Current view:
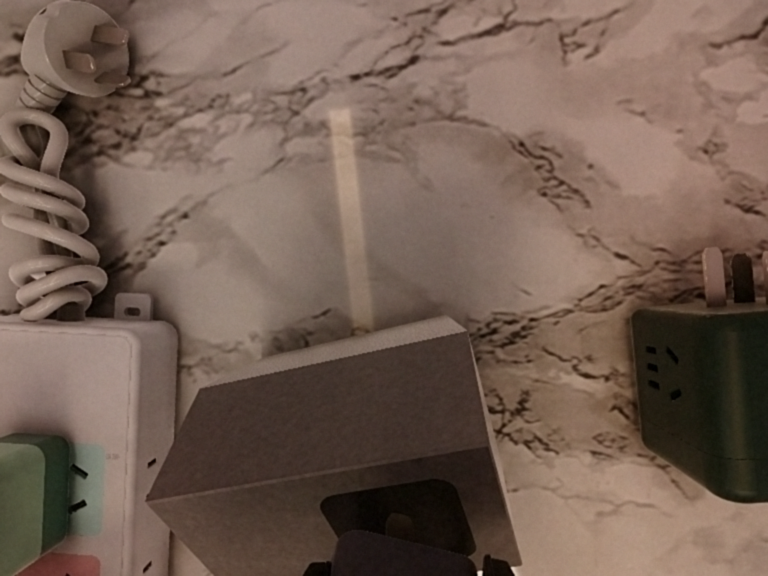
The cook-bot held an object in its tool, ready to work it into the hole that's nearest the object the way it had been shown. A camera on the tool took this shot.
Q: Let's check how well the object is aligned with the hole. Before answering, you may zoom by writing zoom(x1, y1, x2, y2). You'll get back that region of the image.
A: zoom(230, 276, 530, 576)
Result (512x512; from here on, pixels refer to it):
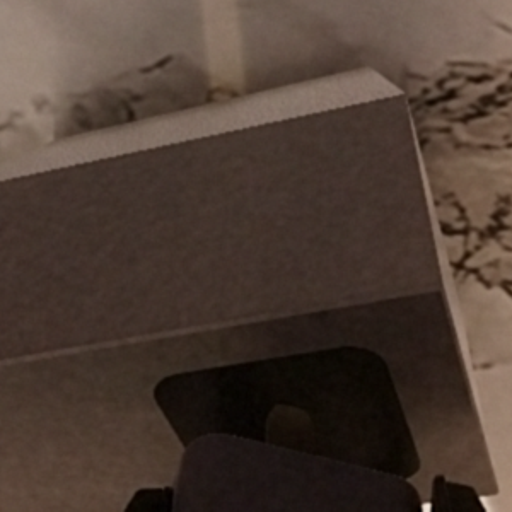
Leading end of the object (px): [277, 448]
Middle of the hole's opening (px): [291, 431]
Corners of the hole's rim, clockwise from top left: [142, 379], [378, 340], [426, 478], [220, 505]
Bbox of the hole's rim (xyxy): [142, 340, 426, 505]
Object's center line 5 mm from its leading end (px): [276, 478]
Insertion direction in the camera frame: [0.02, -0.54, 0.84]
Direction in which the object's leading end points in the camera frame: [0.02, -0.25, 0.97]
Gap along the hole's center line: 4.9 mm
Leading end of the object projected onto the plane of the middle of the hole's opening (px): [277, 414]

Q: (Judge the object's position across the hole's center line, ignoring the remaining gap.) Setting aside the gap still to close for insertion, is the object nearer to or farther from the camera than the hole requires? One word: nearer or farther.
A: nearer

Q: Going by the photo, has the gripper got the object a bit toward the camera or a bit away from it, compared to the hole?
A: A bit toward the camera, 4.1 mm.

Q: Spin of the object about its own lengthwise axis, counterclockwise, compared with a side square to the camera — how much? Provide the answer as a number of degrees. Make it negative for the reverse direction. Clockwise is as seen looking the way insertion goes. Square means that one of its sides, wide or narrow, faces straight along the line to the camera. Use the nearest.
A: -16

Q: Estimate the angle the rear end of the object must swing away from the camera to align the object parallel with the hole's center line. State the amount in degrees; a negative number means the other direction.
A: 18

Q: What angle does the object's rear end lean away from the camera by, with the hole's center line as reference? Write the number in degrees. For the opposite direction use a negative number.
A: -18

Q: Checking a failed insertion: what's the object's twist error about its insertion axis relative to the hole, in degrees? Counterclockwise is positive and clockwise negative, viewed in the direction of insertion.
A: -32°

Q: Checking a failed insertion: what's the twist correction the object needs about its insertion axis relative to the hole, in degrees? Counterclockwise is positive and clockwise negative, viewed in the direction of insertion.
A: 32°

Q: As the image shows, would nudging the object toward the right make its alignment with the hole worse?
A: No

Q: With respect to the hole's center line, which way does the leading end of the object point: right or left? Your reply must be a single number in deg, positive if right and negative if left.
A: 0
